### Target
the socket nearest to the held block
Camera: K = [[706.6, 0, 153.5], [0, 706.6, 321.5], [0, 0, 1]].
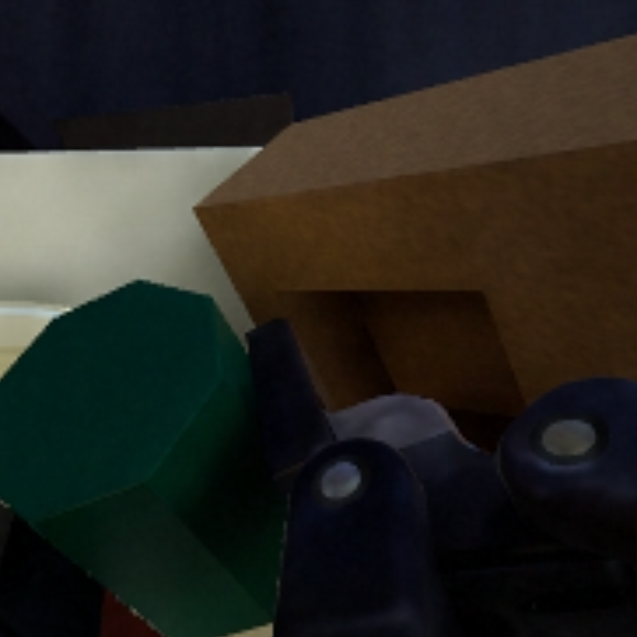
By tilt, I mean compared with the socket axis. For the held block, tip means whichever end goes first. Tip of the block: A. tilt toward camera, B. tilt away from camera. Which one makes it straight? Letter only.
B
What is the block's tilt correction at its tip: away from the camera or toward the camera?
The tip needs 9° away from the camera.
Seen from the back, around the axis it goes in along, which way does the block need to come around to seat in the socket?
Counterclockwise
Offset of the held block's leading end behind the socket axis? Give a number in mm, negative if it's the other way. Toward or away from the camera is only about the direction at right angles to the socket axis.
-2
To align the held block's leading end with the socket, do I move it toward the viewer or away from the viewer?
Away
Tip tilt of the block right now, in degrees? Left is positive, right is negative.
+6°
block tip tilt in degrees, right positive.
-6
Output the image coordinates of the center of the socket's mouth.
(408, 390)
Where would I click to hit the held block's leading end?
(229, 369)
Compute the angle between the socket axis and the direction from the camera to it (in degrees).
54°
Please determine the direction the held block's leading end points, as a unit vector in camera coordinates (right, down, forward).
[0.60, -0.73, 0.33]
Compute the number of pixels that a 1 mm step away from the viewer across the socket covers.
3.6
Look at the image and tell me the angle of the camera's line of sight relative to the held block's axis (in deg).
70°
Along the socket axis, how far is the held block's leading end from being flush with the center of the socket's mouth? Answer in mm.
20 mm
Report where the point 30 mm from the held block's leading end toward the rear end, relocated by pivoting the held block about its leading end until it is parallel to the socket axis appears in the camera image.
(101, 504)
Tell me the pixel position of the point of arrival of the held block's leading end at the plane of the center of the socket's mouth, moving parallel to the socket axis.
(300, 295)
